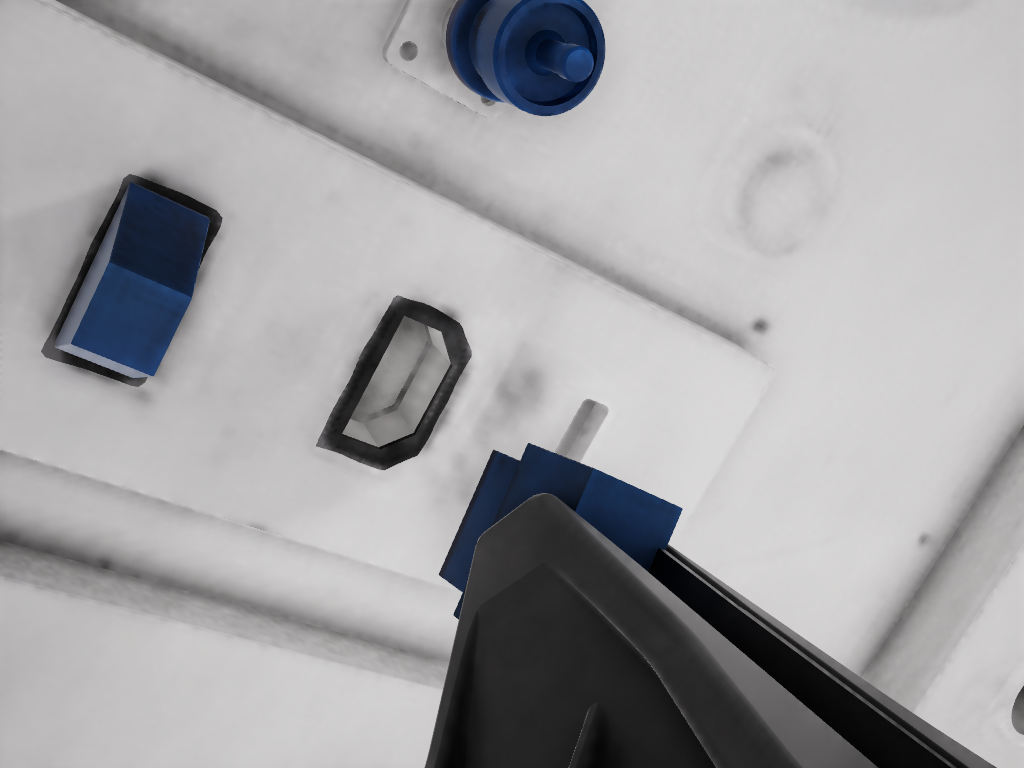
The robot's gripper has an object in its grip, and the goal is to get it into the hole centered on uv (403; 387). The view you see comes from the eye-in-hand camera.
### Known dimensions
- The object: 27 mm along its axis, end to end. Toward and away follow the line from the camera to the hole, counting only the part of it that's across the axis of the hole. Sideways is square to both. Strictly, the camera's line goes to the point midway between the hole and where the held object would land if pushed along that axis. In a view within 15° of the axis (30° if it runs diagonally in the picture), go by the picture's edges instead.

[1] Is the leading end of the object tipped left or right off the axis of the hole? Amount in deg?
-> left, 11 degrees
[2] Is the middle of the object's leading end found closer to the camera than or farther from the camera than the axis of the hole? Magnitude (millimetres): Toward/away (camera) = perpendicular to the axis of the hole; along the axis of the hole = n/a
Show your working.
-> Leading end at (492, 522), hole at (403, 387)
Gap along the axis ≈ 21.1 mm
Pushed straight in, it lands at (438, 449)
Its miss has a component of 70.6 px farther from the camera
Scale that way ≈ 6.4 px/mm
Offset = 70.6 / 6.4 = 11.0 mm
So: farther, 11.0 mm
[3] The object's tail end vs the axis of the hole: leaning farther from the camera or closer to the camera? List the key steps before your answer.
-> Leading end at (492, 522)
10 mm back along its center line: (528, 542)
If it were straight, that would be at (523, 564)
The difference has a component of 11.8 px closer to the camera
At about 6.88 px/mm, that's 11.8 / 6.88 = 1.7 mm
Its tail end leans asin(1.7 / 10) = 10° that way, so its leading end points farther from the camera
So: closer
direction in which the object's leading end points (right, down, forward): [-0.42, -0.13, 0.90]
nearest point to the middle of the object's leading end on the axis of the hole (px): (455, 455)
